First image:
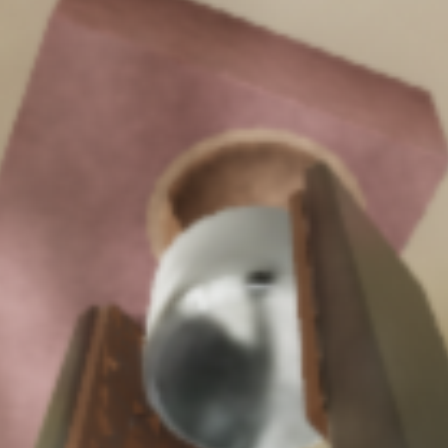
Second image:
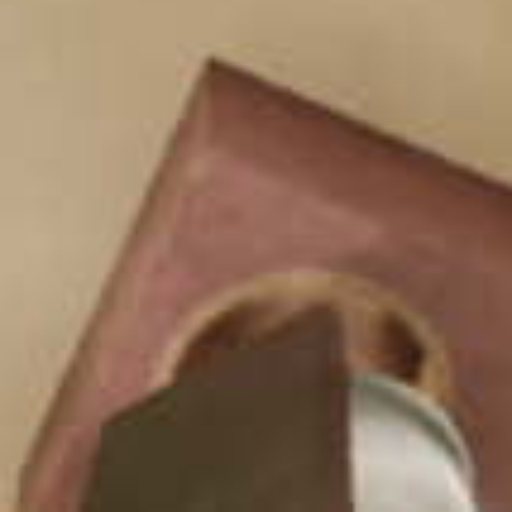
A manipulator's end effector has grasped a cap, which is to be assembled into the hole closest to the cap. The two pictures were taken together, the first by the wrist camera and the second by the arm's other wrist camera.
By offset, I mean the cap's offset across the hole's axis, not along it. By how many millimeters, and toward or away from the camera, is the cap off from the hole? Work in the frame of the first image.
2 mm away from the camera.
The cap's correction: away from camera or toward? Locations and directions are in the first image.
Toward the camera.
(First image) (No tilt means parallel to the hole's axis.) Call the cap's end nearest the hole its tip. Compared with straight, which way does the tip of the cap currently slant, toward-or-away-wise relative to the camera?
Away from the camera
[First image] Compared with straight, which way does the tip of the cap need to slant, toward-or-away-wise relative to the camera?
Toward the camera
